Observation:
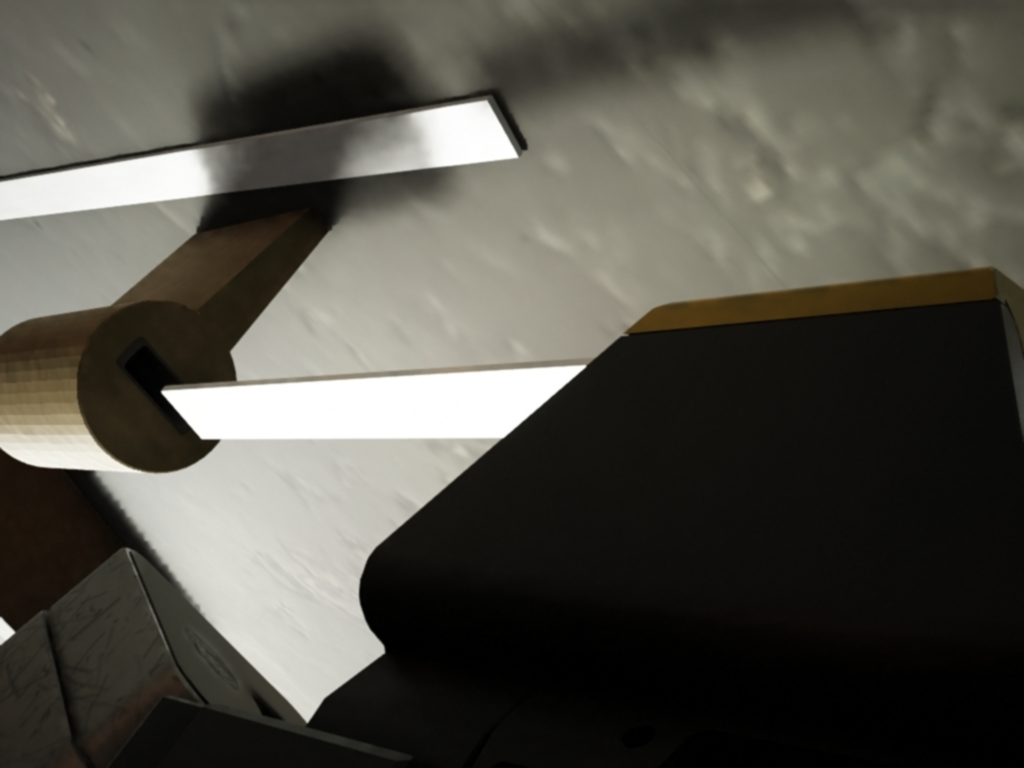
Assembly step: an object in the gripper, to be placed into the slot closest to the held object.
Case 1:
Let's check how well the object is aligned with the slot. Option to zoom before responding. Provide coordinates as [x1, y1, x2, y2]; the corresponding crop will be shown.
[50, 310, 310, 570]
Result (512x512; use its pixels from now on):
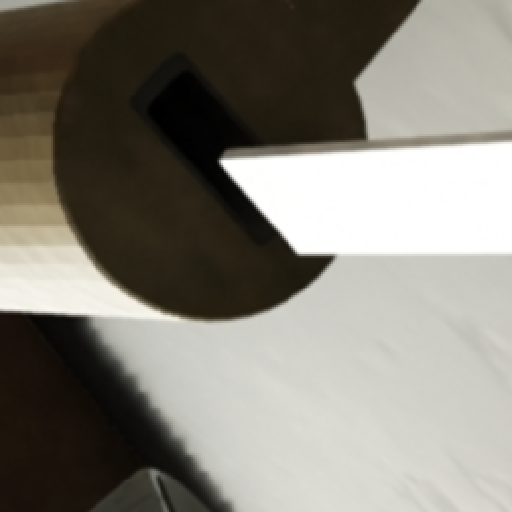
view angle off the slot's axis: 27.7°

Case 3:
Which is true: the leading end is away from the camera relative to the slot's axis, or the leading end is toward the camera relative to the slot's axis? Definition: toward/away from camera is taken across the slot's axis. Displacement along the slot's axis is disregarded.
toward

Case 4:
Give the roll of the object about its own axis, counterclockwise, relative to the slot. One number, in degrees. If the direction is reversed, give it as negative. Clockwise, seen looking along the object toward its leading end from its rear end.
-0.9

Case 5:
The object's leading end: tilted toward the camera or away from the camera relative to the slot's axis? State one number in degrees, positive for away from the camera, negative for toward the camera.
-0.9
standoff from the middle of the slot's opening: 21.0 mm
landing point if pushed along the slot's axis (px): (173,203)

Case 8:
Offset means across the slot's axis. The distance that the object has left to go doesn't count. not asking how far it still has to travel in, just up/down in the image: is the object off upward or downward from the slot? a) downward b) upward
a

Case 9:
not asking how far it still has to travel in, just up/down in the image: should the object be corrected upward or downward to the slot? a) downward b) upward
b

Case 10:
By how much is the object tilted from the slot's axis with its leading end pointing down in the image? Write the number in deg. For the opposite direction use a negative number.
0.5
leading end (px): (265,201)
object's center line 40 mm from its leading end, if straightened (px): (475,198)
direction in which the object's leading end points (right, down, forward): [-0.70, 0.03, 0.71]
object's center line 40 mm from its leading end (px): (480,194)
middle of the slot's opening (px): (220,150)
